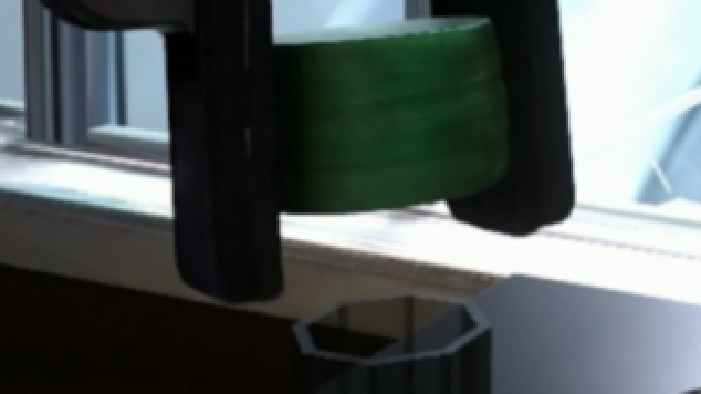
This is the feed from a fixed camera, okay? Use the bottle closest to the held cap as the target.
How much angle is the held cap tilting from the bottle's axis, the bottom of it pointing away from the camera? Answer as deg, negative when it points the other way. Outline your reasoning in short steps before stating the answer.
If it were straight, the held cap would be seen about 74° from end-on
It's seen about 80° from end-on
Its top leans 80 - 74 = 6° away from the camera, so its bottom points towards the camera
=> -6
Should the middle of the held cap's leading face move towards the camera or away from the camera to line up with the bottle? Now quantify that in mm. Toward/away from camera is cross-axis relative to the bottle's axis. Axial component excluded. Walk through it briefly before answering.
Bottom at [388, 191], bottle at [392, 325]
Gap along the axis ≈ 15.0 mm
Pushed straight on, it lands at [388, 326]
Its miss has a component of 0.4 px towards the camera
Scale that way ≈ 3.4 px/mm
Offset = 0.4 / 3.4 = 0.1 mm
=> Away, 0.1 mm
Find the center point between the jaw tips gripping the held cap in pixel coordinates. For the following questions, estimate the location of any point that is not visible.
[389, 253]
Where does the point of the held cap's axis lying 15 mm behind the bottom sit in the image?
[376, 52]
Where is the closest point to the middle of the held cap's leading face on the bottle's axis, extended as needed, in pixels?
[393, 190]
